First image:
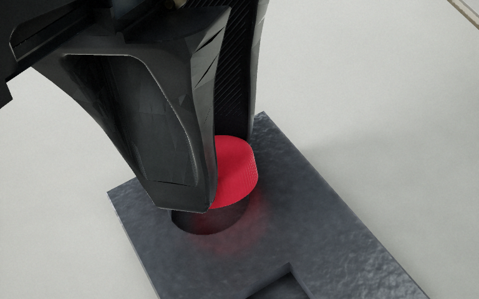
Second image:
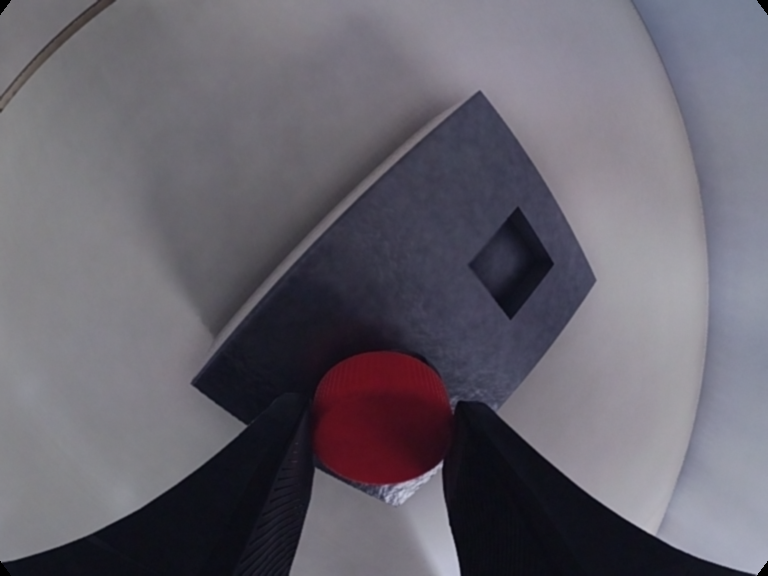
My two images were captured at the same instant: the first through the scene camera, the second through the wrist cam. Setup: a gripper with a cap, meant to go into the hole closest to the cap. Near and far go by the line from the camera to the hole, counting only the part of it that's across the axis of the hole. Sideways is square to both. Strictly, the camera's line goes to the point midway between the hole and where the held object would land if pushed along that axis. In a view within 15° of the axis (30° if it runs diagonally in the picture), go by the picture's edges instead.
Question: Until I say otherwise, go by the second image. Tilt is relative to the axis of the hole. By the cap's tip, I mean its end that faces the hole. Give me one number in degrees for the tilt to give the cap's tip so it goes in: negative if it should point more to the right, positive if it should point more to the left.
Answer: +17.2°

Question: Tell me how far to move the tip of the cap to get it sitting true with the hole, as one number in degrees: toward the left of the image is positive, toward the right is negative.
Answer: 17.2°

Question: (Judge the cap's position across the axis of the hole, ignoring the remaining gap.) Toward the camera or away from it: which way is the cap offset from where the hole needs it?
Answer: Toward

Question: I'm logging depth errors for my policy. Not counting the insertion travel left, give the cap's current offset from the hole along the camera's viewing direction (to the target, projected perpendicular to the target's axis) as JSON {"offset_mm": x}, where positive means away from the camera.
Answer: {"offset_mm": -5}

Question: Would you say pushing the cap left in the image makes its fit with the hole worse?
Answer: Yes

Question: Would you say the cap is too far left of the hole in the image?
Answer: Yes

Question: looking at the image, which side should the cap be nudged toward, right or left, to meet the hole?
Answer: right
